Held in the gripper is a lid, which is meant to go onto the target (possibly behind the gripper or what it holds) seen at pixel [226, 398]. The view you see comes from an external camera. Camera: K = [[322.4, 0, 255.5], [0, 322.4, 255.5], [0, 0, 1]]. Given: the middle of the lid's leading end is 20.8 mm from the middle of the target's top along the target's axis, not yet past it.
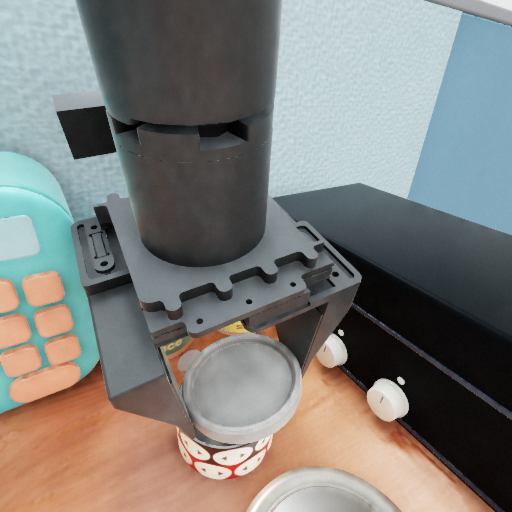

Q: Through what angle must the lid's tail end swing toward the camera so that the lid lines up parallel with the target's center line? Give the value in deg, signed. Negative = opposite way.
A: 0
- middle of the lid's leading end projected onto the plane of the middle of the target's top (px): (242, 409)
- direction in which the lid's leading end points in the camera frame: [0.10, 0.86, 0.49]

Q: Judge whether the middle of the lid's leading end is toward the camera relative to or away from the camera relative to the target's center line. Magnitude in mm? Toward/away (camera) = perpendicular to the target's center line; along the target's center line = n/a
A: toward, 7.5 mm

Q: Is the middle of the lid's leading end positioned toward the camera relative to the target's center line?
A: yes
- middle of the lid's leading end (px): (243, 386)

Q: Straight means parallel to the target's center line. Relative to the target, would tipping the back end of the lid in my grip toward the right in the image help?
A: Yes
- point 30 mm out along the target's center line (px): (227, 364)

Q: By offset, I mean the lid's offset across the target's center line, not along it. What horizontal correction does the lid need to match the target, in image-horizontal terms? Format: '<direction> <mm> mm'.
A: left 9.8 mm

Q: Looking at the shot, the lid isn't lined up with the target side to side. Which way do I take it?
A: Left
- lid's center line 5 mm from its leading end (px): (242, 380)
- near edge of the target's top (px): (223, 450)
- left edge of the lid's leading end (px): (185, 391)
